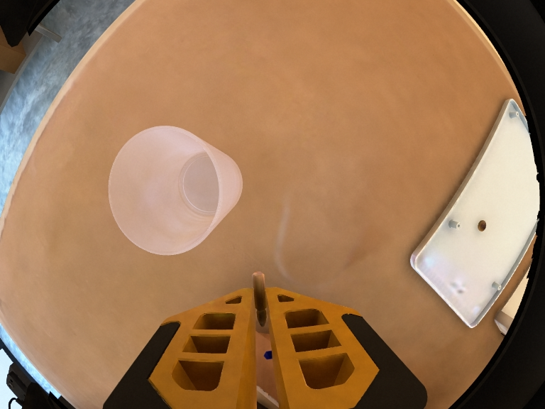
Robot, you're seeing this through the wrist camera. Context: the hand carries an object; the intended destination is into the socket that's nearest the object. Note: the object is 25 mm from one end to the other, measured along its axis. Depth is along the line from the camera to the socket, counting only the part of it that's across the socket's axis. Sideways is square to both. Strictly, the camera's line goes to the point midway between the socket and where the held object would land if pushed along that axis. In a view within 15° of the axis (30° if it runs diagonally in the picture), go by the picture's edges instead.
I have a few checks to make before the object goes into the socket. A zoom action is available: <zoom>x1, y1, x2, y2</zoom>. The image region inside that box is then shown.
<zoom>190, 240, 320, 370</zoom>
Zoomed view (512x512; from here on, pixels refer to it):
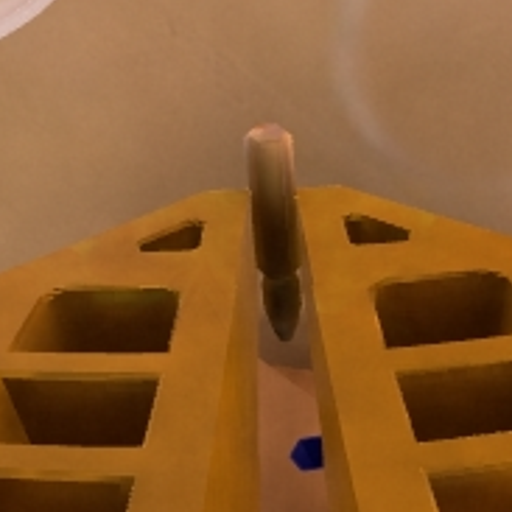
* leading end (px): (285, 336)
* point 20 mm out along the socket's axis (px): (274, 377)
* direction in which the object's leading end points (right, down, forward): [0.05, 0.97, 0.24]
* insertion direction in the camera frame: [0.20, 0.86, 0.47]
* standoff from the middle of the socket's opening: 32.1 mm
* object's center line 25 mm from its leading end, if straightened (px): (220, 180)
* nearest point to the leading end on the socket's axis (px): (247, 320)
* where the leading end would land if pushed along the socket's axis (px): (344, 467)

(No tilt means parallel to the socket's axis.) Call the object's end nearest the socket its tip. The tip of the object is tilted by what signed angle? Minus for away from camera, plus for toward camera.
+11°

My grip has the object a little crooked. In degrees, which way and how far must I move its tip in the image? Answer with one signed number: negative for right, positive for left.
-13°

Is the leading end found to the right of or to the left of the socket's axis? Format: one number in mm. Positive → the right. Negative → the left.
3.0

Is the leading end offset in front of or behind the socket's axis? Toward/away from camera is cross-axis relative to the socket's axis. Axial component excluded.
in front

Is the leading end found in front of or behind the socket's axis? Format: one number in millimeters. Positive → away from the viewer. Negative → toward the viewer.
-4.1
